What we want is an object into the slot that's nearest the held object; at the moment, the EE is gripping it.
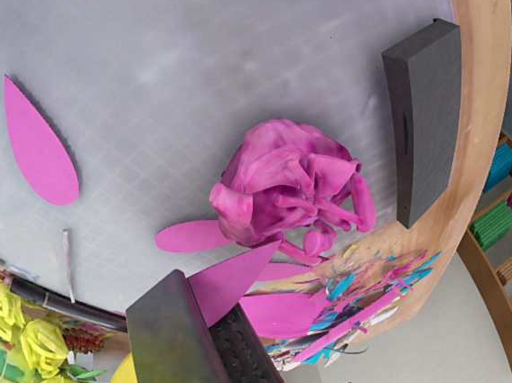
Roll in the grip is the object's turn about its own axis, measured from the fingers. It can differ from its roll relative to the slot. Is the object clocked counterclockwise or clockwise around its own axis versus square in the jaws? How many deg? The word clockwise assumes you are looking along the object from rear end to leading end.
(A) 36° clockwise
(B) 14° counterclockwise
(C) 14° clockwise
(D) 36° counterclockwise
B

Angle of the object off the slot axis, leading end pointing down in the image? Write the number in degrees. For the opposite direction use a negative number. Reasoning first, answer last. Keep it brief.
Leading end at (282, 238)
30 mm back along its center line: (213, 292)
If it were straight, that would be at (213, 293)
The difference has a component of 0.8 px up in the image
At about 2.88 px/mm, that's 0.8 / 2.88 = 0.3 mm
Its rear end leans asin(0.3 / 30) = 1° that way, so its leading end points down in the image
Final answer: 1

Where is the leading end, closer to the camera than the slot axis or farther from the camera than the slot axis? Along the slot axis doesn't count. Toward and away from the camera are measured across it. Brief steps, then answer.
Leading end at (282, 238), slot at (406, 133)
Gap along the axis ≈ 65.2 mm
Pushed straight in, it lands at (410, 128)
Its miss has a component of 7.4 px closer to the camera
Scale that way ≈ 1.44 px/mm
Offset = 7.4 / 1.44 = 5.1 mm
Final answer: closer

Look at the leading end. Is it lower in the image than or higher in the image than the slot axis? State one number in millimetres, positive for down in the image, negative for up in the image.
-0.3

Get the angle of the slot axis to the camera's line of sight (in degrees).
53°

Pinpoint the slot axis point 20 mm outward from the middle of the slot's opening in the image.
(375, 161)

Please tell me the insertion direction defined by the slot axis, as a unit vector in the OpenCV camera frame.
[0.77, -0.63, -0.12]
